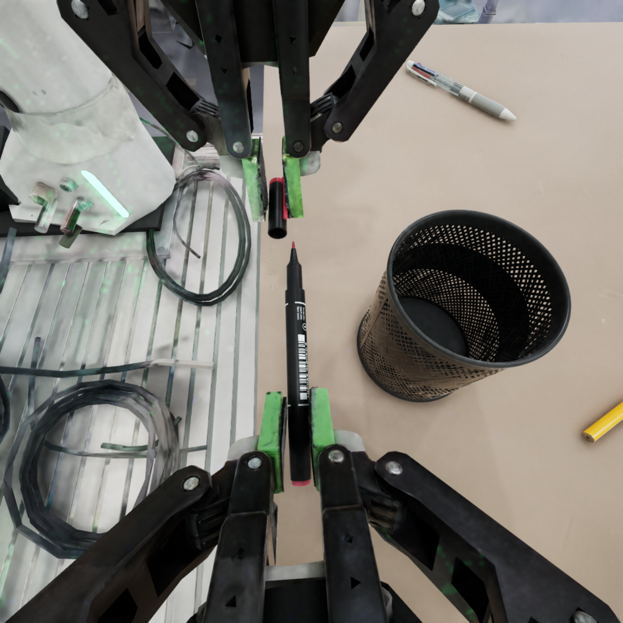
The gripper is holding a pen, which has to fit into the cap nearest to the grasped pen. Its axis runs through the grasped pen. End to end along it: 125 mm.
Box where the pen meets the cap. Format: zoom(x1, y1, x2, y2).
zoom(250, 200, 350, 300)
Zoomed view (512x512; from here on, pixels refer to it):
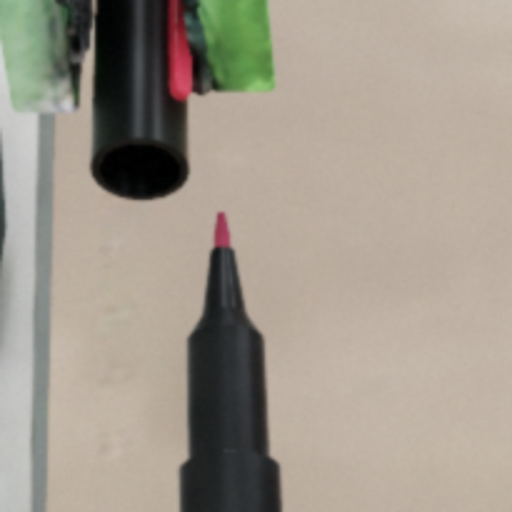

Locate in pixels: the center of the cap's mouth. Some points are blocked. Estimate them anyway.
[140, 170]

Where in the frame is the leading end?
[221, 212]

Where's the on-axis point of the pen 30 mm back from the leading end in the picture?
[229, 461]

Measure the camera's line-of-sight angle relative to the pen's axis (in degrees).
59°

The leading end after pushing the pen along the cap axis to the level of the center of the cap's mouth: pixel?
[220, 191]

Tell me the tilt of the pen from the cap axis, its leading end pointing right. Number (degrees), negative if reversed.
-1

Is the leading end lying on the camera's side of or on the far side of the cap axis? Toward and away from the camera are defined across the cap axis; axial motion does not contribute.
far side

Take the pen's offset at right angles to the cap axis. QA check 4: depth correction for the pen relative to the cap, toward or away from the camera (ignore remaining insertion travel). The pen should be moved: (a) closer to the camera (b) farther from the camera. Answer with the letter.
a

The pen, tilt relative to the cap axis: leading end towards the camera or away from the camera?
towards

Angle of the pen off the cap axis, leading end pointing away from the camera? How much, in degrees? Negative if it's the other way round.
-6
